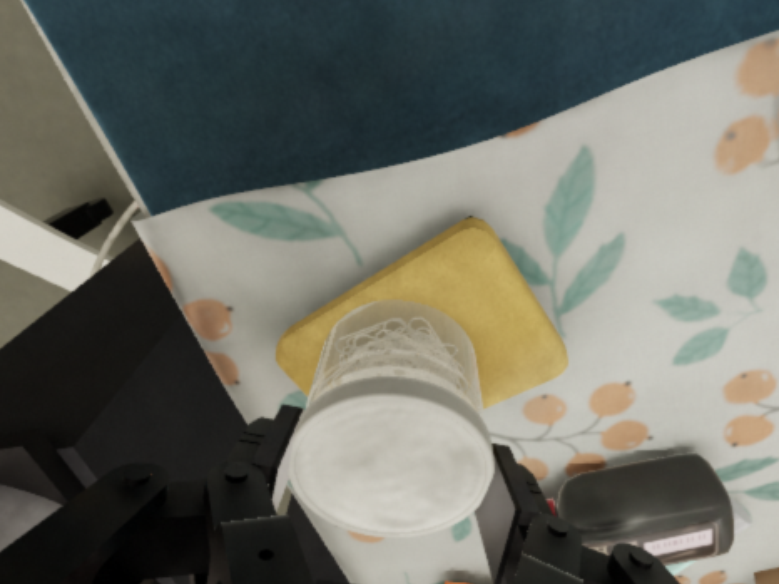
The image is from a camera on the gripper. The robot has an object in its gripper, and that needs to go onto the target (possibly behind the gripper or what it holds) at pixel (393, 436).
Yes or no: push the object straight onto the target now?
Yes. It's lined up and straight, so slide it straight on.
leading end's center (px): (392, 453)
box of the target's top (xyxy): [303, 366, 482, 495]
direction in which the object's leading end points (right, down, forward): [0.01, -0.49, 0.87]
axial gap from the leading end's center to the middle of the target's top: 6.8 mm
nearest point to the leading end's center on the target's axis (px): (392, 453)
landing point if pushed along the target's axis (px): (393, 436)
